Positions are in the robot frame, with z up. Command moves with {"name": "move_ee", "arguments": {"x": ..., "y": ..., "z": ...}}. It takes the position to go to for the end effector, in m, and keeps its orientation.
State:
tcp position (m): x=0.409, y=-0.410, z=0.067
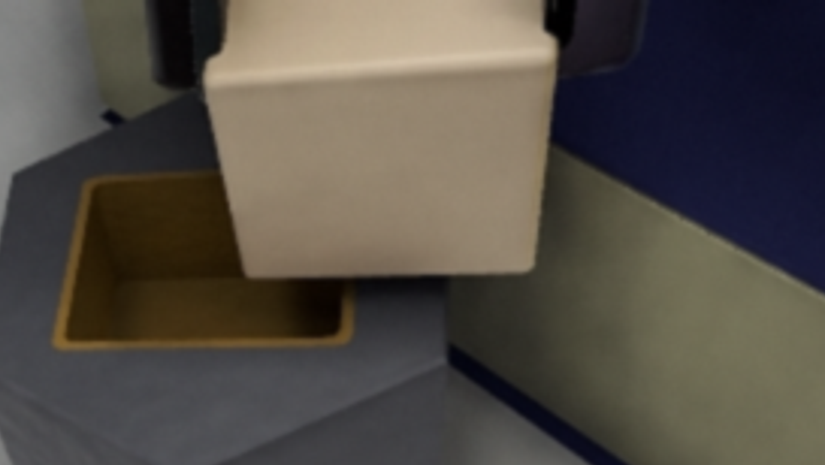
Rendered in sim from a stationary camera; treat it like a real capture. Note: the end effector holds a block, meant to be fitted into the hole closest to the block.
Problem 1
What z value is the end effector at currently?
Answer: 0.067 m
